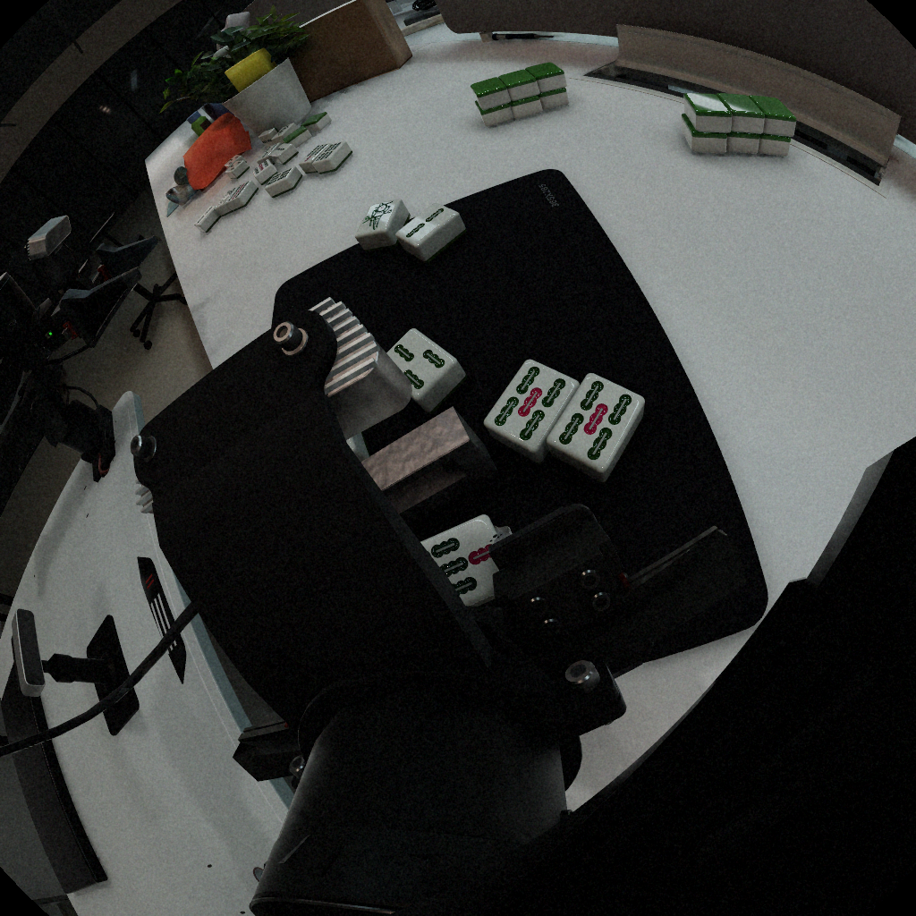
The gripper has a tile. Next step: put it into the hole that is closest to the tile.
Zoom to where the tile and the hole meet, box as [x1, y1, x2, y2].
[290, 420, 540, 670]
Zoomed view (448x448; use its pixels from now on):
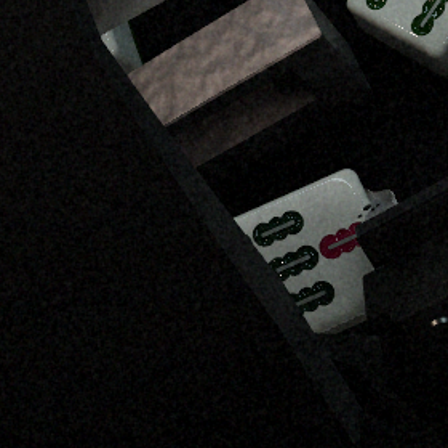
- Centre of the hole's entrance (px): x=234, y=124
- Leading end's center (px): x=273, y=211
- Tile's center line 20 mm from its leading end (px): x=304, y=284
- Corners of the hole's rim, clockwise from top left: x=144, y=154, x=291, y=68, x=321, y=96, x=186, y=172
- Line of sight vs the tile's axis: 73.3°
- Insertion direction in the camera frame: [-0.38, -0.81, 0.45]
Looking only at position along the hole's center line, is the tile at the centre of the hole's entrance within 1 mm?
No
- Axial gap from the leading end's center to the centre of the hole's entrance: 28.5 mm
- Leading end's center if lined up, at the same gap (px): x=274, y=218
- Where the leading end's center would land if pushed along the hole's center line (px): x=233, y=115
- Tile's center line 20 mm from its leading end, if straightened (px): x=304, y=284
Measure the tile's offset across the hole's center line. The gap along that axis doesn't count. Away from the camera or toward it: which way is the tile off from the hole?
toward
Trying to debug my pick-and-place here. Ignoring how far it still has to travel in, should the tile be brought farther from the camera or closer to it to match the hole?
Farther
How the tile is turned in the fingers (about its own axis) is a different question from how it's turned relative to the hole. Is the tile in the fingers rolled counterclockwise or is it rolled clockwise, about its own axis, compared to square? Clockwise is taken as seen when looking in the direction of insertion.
Clockwise
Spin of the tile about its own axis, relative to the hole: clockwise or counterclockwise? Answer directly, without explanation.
Clockwise
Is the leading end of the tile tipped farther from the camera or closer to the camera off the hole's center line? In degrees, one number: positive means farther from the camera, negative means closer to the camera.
-1.0
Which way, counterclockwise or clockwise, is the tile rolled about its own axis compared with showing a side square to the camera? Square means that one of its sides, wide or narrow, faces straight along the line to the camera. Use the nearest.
Counterclockwise
